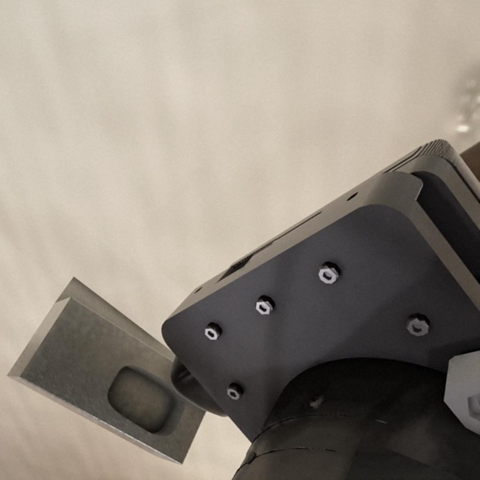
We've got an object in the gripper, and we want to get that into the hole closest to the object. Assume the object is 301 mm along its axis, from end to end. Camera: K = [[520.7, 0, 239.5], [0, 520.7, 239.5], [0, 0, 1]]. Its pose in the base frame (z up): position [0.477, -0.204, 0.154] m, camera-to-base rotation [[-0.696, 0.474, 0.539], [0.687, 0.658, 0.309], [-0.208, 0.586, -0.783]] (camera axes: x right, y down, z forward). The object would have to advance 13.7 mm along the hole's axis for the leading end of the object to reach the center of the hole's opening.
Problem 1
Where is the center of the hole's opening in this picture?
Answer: [147, 400]
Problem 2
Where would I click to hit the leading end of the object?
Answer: [192, 389]
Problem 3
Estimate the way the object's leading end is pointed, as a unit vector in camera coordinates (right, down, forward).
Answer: [-0.66, 0.50, 0.57]
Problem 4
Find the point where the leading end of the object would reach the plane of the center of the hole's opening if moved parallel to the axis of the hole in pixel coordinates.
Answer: [180, 388]
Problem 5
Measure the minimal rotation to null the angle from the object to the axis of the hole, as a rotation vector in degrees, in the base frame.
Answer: [-1, 23, -3]
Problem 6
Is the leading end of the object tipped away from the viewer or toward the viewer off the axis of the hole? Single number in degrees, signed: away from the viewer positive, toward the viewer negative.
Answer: -9
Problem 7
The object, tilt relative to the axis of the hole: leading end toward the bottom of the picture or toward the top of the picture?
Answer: down
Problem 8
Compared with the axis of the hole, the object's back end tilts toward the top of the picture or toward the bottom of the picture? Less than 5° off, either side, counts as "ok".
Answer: up
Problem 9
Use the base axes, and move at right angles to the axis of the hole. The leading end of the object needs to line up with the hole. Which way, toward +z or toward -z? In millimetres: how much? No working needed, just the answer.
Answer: +z, 13.0 mm
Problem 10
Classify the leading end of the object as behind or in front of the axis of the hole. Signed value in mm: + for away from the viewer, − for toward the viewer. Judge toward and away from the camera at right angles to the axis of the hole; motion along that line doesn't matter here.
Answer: 17.1
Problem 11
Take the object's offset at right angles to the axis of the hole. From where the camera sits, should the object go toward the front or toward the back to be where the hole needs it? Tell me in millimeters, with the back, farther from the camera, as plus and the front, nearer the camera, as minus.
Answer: -17.1 mm
